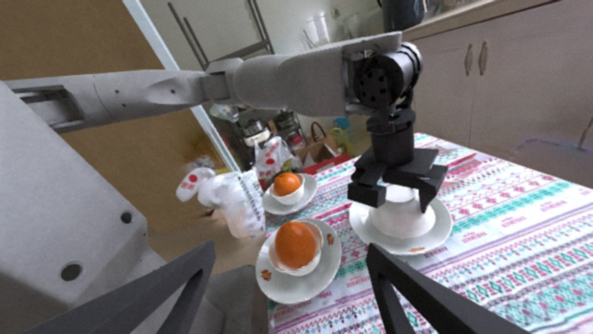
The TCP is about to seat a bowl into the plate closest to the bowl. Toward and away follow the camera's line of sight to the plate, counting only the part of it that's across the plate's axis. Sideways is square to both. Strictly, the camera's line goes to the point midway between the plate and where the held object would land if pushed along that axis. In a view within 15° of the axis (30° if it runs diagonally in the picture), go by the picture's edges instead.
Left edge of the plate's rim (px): (349, 212)
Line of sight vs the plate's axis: 42.7 deg
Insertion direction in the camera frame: [0.34, 0.82, 0.47]
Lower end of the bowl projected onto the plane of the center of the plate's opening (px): (399, 215)

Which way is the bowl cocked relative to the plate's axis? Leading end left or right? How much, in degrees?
Left, 0.7 deg

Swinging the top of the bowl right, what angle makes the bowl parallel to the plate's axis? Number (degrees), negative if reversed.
-0.7
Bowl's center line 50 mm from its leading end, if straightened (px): (397, 194)
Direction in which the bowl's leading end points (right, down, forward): [0.33, 0.82, 0.47]

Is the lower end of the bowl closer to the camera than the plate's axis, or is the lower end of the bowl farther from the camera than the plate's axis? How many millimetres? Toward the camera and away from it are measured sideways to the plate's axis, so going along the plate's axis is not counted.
Can't tell exactly from this view: somewhere between 11.0 mm closer and 0.0 mm. I'd look again from closer, or from another side.
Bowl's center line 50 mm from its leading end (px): (397, 194)
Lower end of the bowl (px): (399, 213)
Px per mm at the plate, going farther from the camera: 0.4
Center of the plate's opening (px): (394, 212)
